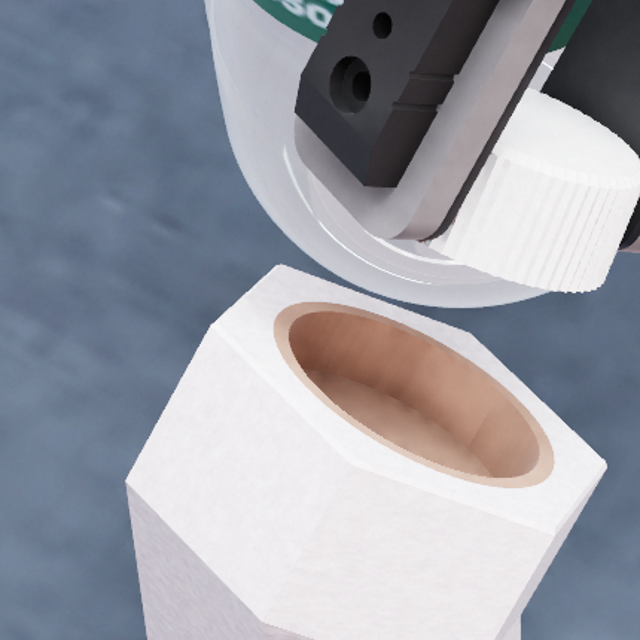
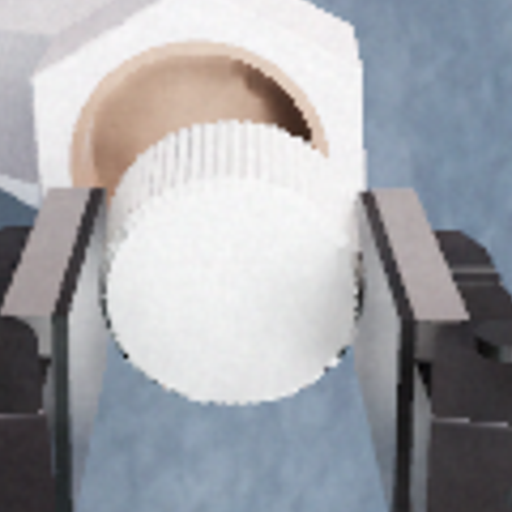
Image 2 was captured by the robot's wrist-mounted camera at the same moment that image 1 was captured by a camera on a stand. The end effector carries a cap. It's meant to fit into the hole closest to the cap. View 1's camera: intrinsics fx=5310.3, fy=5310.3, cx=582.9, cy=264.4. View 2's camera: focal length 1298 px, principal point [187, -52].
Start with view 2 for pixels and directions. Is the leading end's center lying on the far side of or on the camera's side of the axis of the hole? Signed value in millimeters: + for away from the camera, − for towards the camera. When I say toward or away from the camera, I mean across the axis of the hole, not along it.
-1.1
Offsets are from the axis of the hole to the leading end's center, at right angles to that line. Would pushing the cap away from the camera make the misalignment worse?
No
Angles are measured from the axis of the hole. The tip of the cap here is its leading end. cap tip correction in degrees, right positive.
2
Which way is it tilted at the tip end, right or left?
left
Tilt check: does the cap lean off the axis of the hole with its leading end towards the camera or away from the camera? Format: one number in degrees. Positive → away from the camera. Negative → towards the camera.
-7
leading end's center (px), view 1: [479, 229]
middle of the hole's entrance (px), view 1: [414, 393]
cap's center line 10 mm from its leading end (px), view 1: [512, 151]
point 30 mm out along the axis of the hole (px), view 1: [534, 182]
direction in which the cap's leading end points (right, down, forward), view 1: [-0.38, 0.88, 0.28]
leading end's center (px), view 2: [232, 233]
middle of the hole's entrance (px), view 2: [198, 165]
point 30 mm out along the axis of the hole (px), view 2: [185, 260]
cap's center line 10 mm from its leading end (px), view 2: [231, 279]
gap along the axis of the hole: 23.4 mm
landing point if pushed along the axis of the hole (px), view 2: [237, 162]
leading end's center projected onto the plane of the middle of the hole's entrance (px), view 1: [385, 394]
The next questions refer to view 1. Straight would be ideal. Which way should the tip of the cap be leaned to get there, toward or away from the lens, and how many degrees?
Away from the lens, 4°
